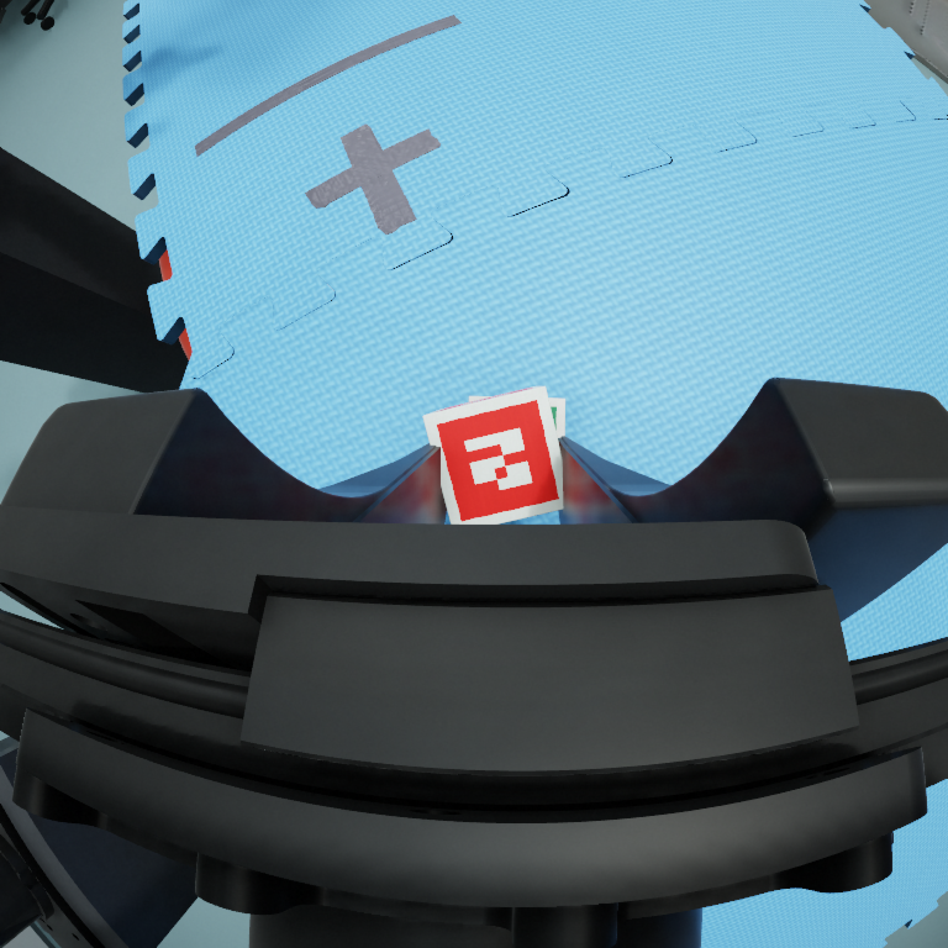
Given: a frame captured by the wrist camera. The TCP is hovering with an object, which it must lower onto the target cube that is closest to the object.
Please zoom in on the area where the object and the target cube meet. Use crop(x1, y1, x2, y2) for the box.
crop(340, 320, 600, 580)
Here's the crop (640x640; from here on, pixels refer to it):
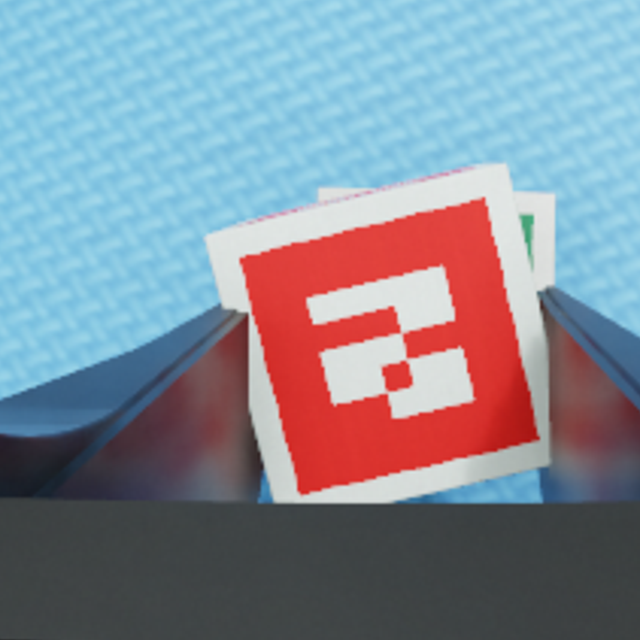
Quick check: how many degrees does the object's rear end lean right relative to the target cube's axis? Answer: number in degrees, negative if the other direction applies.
1
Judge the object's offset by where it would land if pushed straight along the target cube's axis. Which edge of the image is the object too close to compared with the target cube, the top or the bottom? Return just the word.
bottom
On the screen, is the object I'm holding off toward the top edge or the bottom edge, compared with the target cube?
bottom
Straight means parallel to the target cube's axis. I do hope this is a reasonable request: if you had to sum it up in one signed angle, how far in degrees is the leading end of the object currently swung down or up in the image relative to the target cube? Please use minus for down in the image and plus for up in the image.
+11°
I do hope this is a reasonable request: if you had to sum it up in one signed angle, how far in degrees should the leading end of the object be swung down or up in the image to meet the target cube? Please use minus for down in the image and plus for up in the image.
-11°
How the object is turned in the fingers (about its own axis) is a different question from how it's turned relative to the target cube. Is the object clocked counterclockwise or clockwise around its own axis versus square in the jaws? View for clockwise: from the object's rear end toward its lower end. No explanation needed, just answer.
counterclockwise
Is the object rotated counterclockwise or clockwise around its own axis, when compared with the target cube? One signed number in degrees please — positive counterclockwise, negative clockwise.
15
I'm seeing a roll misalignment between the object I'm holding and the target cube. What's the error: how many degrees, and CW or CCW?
15° CCW
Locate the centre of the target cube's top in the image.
(433,308)
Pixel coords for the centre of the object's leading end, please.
(393,311)
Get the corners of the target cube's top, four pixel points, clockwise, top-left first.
(316,185), (556,191), (551,433), (308,426)
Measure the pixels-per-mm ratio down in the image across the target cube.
7.4
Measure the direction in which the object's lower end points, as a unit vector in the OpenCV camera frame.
[0.06, -0.18, 0.98]
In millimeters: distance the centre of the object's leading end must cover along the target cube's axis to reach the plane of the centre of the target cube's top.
Hard to tell from nearly end-on: probably 0 to 9 mm. A side view would settle it.
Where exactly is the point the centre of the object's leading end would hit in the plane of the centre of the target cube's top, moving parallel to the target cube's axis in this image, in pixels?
(394,313)
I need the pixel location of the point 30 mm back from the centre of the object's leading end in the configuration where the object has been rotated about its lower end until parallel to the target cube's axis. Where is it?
(384,293)
